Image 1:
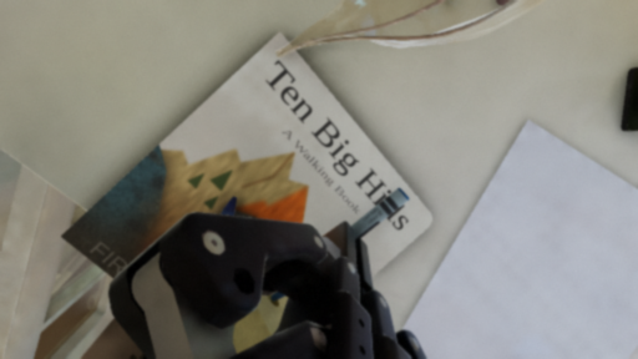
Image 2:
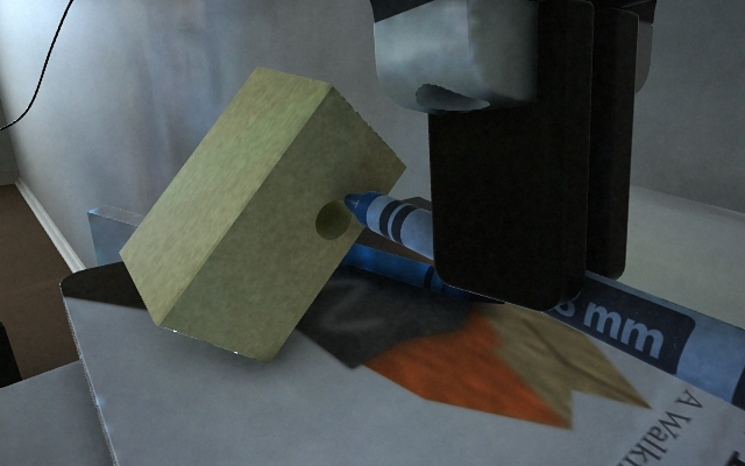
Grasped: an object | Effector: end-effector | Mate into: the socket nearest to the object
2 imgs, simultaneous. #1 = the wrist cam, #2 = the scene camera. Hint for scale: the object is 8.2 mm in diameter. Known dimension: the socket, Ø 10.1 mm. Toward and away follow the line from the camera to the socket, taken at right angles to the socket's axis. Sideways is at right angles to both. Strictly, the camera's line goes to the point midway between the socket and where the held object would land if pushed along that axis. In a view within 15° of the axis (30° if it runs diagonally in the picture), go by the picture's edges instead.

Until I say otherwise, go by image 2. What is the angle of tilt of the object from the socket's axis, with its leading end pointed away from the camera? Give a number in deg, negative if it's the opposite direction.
2
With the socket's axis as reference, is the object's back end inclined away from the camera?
No
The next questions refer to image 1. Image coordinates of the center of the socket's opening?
(273, 298)
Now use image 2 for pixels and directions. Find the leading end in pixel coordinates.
(347, 199)
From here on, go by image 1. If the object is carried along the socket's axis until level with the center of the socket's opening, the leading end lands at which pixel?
(269, 301)
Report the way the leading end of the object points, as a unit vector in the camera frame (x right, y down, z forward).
[-0.76, 0.64, 0.10]
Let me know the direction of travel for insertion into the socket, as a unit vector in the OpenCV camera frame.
[-0.76, 0.65, 0.03]
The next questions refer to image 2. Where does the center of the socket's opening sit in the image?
(333, 220)
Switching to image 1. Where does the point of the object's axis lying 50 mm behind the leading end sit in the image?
(343, 242)
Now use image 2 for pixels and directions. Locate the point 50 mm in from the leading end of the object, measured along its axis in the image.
(532, 278)
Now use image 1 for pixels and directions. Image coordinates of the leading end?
(271, 299)
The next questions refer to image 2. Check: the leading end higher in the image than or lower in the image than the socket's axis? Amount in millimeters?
Higher, 5.9 mm
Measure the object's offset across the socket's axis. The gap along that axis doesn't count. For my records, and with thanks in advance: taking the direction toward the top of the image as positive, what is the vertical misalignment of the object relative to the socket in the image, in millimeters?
+5.9 mm
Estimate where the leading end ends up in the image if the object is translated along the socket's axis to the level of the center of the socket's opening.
(344, 197)
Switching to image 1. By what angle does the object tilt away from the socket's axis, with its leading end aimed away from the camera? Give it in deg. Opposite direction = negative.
4
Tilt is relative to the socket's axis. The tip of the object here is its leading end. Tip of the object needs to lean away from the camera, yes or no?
No
